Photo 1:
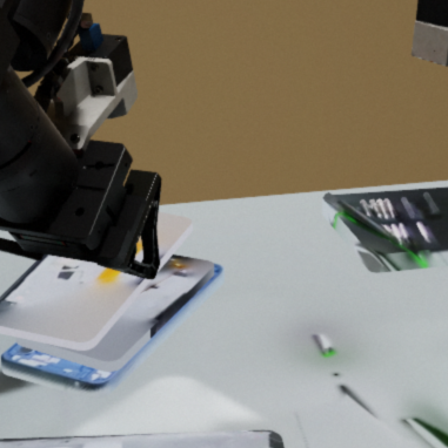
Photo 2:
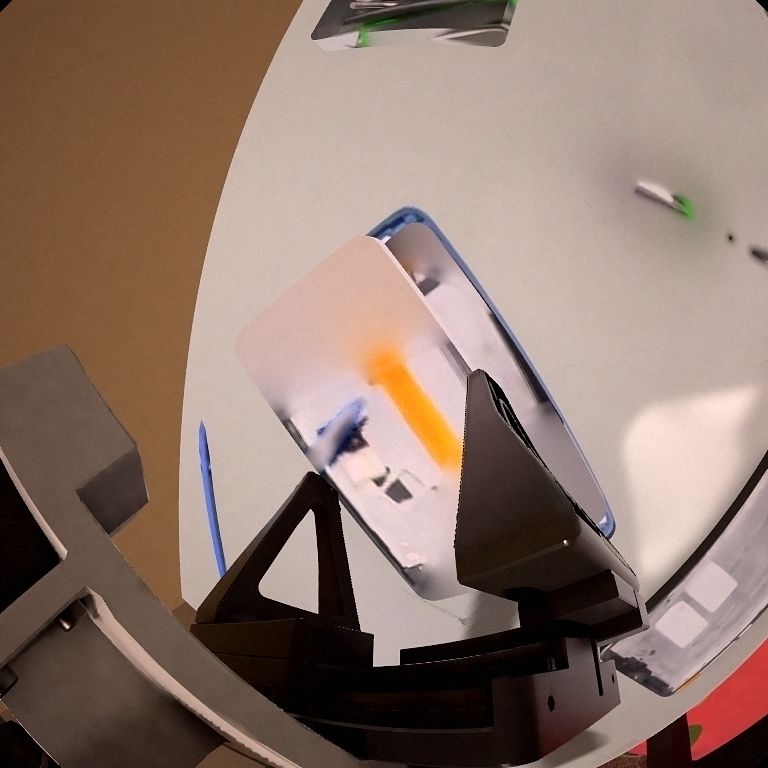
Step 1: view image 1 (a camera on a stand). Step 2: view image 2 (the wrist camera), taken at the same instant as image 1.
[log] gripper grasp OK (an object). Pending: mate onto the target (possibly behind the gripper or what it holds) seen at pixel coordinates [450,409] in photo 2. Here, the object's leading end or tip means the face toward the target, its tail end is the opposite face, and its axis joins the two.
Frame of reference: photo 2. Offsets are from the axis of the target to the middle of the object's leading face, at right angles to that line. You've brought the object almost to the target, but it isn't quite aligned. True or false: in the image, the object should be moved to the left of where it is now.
False
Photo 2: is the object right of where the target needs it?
no
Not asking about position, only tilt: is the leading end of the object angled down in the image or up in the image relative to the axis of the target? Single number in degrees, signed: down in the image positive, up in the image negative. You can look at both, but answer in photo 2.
-8
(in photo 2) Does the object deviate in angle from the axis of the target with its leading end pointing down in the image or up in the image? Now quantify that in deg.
8° up
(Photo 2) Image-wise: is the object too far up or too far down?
Too far down
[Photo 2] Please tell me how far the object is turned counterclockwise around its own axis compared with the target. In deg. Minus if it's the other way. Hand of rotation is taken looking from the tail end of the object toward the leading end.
1
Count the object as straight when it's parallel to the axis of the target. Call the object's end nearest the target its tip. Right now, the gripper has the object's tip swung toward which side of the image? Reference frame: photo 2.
Left
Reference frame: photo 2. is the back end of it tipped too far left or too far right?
right
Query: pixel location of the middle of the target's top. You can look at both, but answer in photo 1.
[121, 298]
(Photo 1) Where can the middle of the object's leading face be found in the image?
[94, 273]
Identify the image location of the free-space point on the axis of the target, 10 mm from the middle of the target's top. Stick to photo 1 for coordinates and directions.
[120, 284]
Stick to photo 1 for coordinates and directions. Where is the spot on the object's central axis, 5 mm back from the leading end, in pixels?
[93, 266]
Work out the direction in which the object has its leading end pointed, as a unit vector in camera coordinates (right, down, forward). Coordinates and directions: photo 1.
[0.13, 0.90, 0.42]
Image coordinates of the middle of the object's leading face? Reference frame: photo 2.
[404, 442]
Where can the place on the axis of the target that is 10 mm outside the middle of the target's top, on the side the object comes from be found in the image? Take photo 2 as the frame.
[443, 415]
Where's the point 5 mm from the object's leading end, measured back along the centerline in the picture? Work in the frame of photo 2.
[399, 448]
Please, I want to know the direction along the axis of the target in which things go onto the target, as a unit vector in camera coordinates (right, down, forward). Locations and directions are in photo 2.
[0.41, -0.15, 0.90]
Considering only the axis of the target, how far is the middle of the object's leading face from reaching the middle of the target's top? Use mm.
14.7 mm
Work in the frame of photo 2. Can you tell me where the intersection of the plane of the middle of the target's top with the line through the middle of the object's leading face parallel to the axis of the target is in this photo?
[416, 432]
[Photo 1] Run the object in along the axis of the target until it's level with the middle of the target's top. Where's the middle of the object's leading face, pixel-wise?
[96, 293]
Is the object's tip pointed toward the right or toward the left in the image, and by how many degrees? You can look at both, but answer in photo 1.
Toward the right, 6°
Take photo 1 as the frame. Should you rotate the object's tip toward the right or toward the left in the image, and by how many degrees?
Toward the left, 6°
